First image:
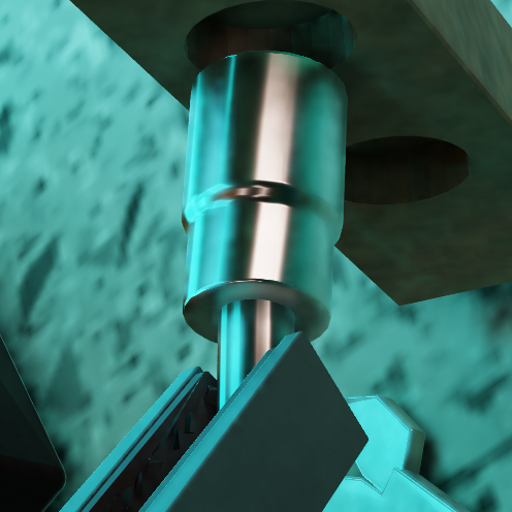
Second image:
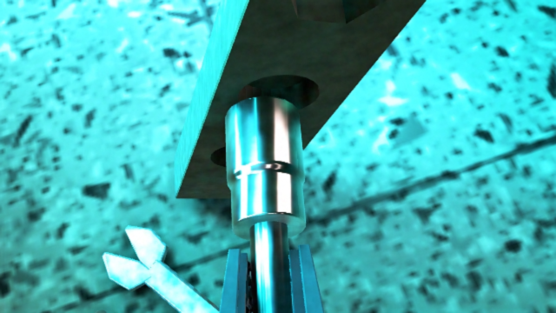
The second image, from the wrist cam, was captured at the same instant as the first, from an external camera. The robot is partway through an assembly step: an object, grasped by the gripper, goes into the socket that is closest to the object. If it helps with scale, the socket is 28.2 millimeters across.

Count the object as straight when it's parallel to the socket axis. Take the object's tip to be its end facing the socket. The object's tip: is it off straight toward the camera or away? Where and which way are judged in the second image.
Away, by 8°.
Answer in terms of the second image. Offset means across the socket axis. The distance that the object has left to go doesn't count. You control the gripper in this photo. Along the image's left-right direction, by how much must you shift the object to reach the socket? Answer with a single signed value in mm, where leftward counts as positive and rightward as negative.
-6.5 mm
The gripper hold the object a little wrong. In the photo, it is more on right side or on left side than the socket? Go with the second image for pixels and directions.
Left side
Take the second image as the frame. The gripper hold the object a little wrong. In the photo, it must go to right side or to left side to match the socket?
Right side
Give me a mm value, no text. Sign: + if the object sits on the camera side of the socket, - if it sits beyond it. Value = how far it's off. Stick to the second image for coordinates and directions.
-6.6
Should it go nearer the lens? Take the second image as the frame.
Yes
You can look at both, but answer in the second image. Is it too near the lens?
No
